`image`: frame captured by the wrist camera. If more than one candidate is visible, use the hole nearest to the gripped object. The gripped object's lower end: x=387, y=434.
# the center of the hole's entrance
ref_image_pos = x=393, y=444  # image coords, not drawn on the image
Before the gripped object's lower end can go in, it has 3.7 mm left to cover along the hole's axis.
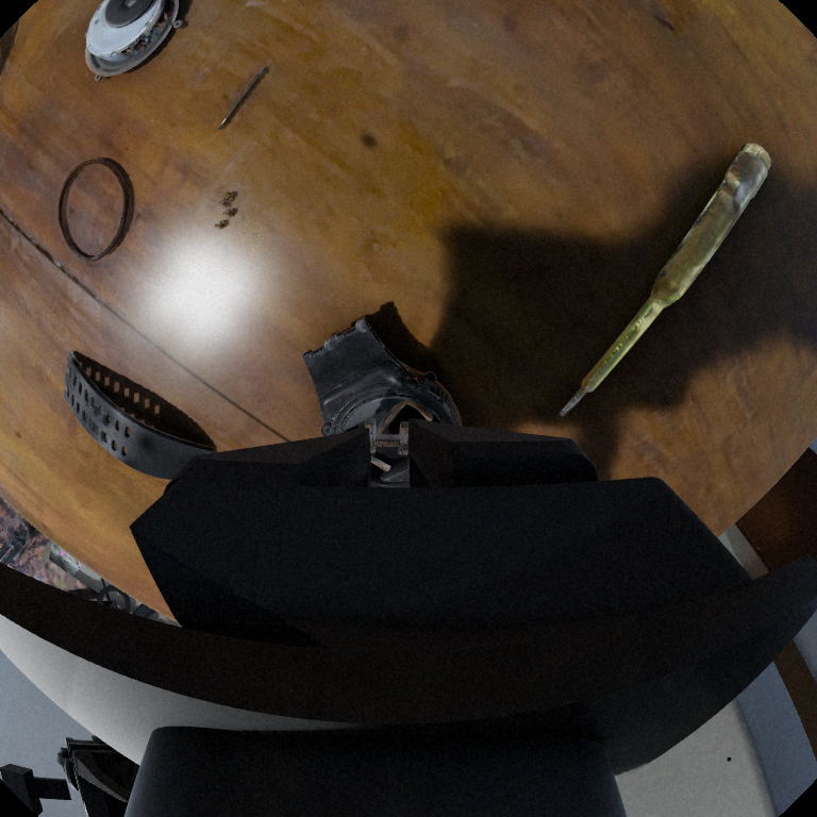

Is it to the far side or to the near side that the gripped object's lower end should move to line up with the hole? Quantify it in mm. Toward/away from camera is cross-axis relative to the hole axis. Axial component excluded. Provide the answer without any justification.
6.8 mm to the far side

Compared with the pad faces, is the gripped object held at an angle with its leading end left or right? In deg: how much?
0°

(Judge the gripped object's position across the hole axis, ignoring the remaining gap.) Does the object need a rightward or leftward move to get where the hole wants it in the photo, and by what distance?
Rightward, 2.1 mm

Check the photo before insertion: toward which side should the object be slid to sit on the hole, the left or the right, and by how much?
The right, 2.1 mm

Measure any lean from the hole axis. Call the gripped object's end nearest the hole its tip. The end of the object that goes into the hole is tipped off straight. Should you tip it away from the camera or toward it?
away

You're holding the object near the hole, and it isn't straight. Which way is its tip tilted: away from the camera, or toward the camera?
toward
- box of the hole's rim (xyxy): [341, 398, 445, 484]
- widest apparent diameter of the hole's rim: 104 px
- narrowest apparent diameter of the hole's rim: 85 px
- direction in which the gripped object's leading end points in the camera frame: [-0.03, -0.60, 0.80]
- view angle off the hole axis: 35°
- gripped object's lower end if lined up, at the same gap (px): x=393, y=451
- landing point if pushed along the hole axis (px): x=387, y=427
